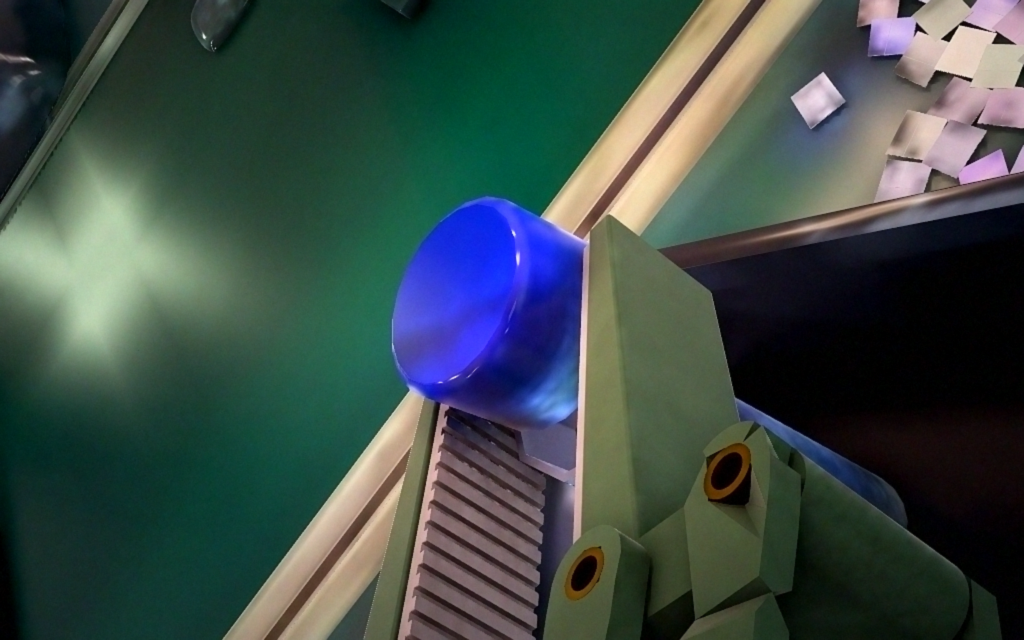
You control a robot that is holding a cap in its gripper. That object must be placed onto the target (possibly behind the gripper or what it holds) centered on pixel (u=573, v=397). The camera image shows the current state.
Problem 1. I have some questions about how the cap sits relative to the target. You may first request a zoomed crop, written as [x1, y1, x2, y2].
[340, 190, 790, 640]
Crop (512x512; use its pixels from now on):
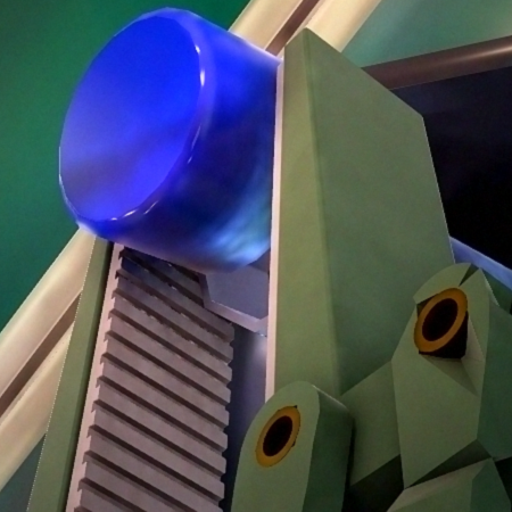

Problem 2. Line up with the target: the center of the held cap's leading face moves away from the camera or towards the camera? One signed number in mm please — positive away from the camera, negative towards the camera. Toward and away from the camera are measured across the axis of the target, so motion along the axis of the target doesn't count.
-8.2

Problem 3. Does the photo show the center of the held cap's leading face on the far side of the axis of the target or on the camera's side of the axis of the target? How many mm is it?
8.2 mm to the far side
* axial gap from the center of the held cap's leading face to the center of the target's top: 4.1 mm

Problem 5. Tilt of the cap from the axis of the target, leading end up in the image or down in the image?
up

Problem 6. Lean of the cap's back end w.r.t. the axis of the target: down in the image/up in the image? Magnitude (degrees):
3° down
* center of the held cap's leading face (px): (235, 164)
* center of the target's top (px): (265, 236)
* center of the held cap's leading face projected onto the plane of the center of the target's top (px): (252, 173)
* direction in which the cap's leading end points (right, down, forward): [0.73, 0.32, 0.61]

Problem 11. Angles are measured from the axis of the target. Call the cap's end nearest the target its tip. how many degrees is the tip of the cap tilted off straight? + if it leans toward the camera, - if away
+6°

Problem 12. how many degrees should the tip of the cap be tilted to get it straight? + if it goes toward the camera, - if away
-6°
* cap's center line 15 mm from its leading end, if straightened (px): (169, 130)
